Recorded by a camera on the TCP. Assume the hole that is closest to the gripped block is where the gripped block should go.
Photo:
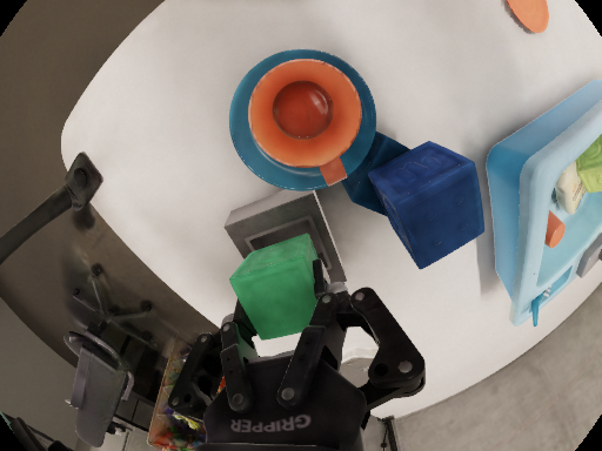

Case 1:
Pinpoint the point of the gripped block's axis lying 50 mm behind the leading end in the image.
[280, 300]
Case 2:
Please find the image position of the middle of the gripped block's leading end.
[290, 271]
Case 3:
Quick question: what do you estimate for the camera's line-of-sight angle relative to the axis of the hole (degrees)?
37 degrees
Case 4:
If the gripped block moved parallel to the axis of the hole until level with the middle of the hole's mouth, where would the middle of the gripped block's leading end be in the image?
[290, 255]
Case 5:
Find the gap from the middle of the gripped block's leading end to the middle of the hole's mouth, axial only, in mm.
22 mm
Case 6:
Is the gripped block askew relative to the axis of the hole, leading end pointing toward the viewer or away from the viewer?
away
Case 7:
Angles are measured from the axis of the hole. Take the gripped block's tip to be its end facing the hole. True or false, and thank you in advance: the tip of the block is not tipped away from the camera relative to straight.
False
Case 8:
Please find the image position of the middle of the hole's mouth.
[290, 254]
